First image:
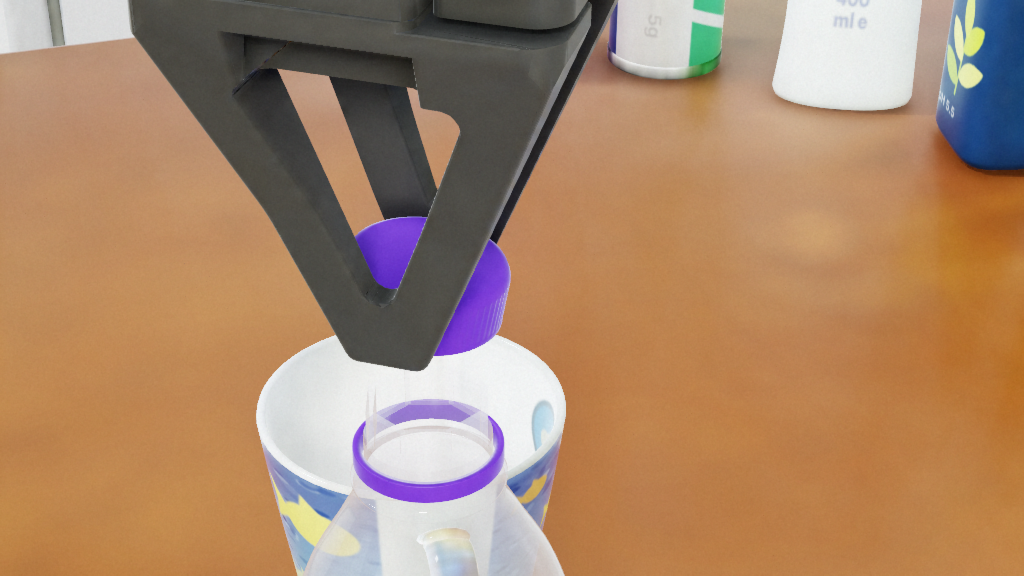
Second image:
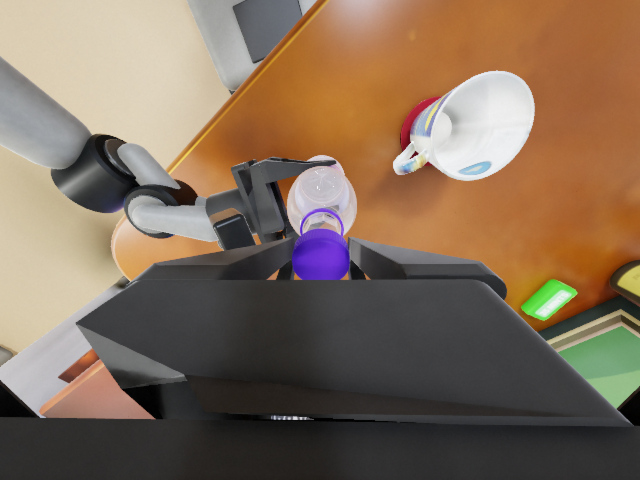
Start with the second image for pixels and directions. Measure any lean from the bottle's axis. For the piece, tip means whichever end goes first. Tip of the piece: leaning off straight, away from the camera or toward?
Toward

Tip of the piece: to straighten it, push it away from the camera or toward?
Away
